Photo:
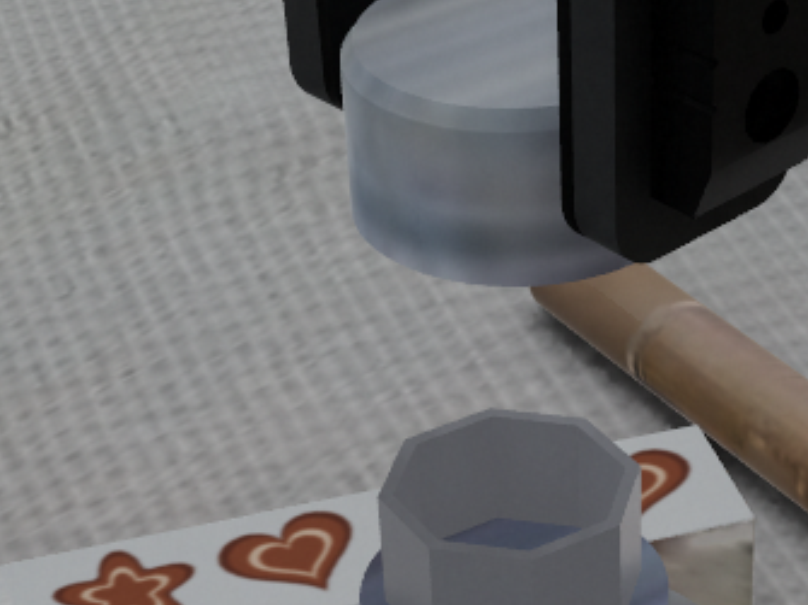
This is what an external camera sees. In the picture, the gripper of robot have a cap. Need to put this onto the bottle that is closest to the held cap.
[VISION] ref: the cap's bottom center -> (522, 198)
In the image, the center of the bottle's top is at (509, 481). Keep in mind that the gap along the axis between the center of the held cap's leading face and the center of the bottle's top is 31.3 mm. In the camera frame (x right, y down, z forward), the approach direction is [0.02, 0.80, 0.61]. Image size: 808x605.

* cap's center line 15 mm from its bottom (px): (517, 48)
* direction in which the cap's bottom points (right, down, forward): [0.02, 0.81, 0.59]
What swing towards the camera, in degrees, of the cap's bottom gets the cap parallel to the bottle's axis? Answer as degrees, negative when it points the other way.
-1
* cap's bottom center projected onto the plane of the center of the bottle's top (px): (531, 475)
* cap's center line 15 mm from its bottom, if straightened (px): (517, 50)
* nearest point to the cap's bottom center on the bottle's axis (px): (498, 203)
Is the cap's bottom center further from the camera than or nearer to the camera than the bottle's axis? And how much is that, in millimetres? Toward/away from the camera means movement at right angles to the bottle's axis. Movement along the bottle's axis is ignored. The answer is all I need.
further, 0.7 mm
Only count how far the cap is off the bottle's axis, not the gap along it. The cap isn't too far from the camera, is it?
Yes, it is.
